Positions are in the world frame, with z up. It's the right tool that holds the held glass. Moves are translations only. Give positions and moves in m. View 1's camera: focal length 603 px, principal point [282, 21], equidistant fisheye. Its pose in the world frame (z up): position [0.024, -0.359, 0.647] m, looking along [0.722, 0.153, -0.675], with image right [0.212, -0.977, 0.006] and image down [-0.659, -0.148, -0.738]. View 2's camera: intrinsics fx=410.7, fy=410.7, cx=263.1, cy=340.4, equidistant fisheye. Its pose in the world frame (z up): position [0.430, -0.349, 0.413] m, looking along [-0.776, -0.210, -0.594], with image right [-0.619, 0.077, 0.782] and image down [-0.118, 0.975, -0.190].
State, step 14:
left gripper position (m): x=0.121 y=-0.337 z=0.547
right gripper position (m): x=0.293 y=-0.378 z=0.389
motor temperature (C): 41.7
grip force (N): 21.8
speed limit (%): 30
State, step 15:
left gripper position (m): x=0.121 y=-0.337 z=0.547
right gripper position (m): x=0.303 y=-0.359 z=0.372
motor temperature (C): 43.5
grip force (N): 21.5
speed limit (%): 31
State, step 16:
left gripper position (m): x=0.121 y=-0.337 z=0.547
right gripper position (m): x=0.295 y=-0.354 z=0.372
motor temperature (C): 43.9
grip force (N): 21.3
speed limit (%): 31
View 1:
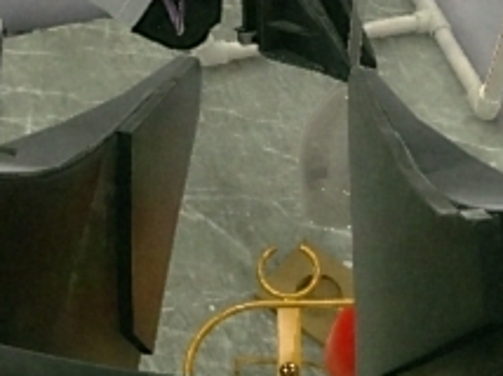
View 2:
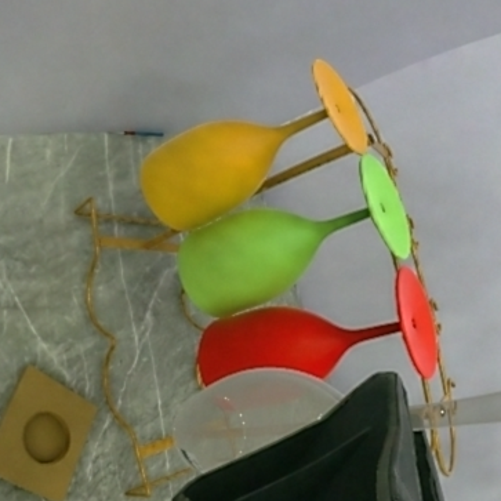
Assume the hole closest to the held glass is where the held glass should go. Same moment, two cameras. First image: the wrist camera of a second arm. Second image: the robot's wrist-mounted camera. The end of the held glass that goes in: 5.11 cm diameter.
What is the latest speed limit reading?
31%
